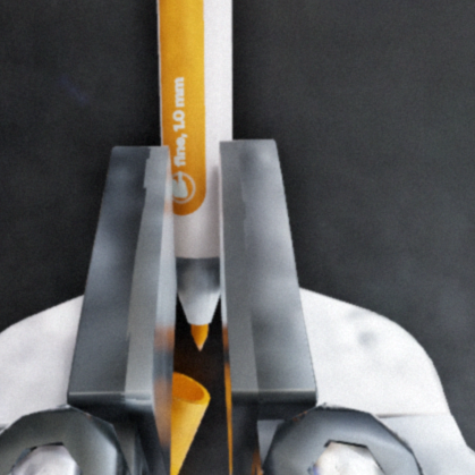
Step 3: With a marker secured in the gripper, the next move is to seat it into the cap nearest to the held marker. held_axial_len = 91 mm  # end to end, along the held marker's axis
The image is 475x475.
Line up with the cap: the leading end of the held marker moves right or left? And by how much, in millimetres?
0.6 mm left
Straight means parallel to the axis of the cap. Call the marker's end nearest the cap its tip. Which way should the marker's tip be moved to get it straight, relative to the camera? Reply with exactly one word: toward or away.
toward
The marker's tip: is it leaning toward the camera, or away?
away
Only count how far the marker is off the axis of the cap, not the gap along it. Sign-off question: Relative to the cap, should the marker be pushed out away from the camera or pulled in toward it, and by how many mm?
Out away from the camera, 3.2 mm
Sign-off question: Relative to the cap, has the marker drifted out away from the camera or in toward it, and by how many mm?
In toward the camera, 3.2 mm
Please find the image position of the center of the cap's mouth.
(181, 386)
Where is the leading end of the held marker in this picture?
(200, 351)
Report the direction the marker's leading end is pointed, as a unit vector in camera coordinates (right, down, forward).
[0.02, 0.99, 0.17]
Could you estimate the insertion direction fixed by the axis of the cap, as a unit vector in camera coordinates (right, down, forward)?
[-0.38, 0.92, 0.14]
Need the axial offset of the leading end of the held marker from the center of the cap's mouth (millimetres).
7.8
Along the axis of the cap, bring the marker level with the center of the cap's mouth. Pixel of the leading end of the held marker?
(181, 395)
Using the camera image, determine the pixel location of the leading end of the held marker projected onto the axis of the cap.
(199, 344)
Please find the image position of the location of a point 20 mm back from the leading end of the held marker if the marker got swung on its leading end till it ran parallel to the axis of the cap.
(249, 235)
